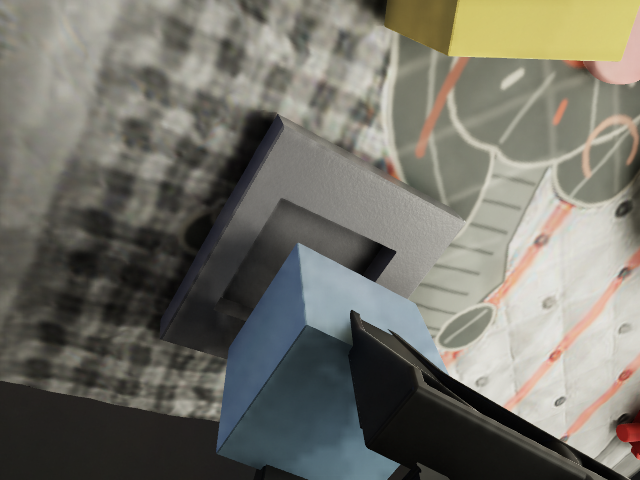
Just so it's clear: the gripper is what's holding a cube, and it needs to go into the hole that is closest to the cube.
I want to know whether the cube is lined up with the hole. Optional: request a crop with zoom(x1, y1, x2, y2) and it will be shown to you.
zoom(130, 100, 510, 480)
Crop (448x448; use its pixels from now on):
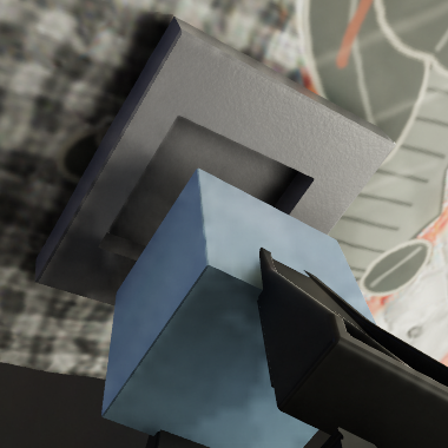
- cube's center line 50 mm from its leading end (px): [240, 361]
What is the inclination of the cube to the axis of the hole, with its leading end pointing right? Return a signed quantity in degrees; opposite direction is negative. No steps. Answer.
6
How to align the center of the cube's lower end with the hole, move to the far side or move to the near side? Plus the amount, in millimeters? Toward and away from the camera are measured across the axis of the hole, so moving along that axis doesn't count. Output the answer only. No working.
near side, 15.5 mm
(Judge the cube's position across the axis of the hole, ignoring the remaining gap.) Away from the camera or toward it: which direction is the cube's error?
Away from the camera.
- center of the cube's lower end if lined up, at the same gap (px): [216, 235]
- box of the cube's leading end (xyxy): [115, 166, 337, 351]
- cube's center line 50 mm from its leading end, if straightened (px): [263, 370]
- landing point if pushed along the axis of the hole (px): [217, 243]
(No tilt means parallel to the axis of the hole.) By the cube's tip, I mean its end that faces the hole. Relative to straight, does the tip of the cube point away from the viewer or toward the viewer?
away
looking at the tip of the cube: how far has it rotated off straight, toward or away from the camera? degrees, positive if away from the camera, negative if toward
+7°
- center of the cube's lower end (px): [226, 266]
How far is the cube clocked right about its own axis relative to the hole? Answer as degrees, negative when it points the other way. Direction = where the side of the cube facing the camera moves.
0
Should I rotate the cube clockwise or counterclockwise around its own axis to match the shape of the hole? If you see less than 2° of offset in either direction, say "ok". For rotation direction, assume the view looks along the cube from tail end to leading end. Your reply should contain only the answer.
ok
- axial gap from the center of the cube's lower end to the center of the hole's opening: 14.5 mm
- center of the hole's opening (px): [208, 212]
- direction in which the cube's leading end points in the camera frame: [-0.08, -0.42, 0.91]
